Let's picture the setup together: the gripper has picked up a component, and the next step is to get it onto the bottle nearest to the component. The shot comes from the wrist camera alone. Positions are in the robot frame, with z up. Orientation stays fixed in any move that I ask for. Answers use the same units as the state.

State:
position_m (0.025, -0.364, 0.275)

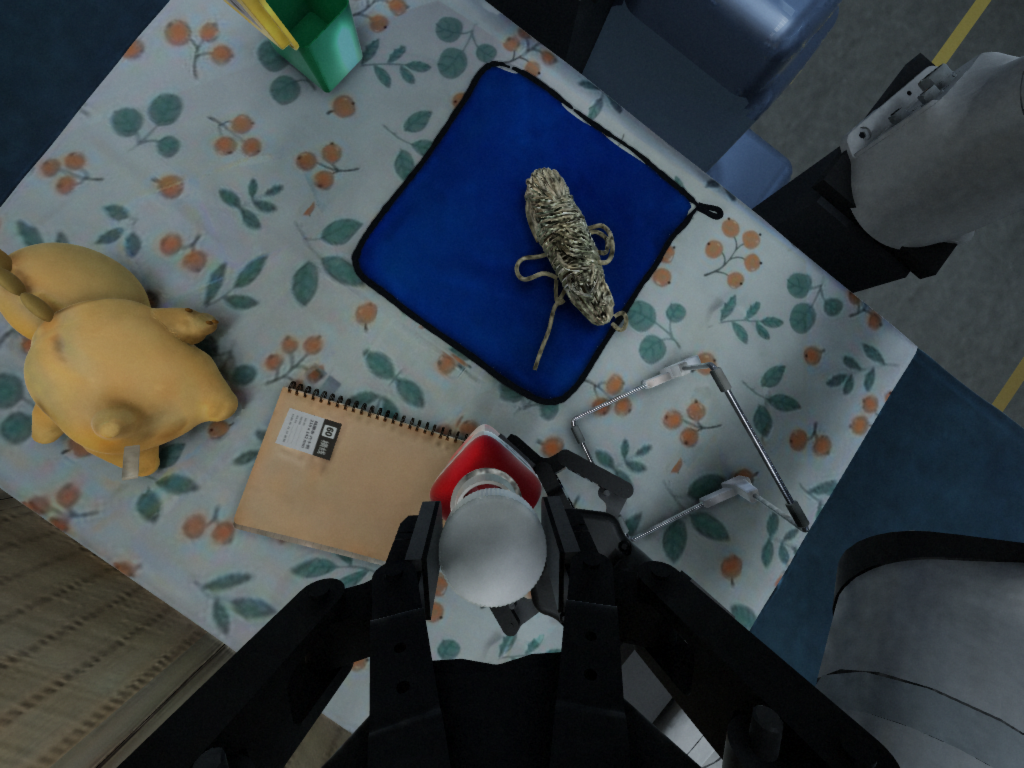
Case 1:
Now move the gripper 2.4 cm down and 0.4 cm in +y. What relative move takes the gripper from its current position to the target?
(0.000, 0.004, -0.024)
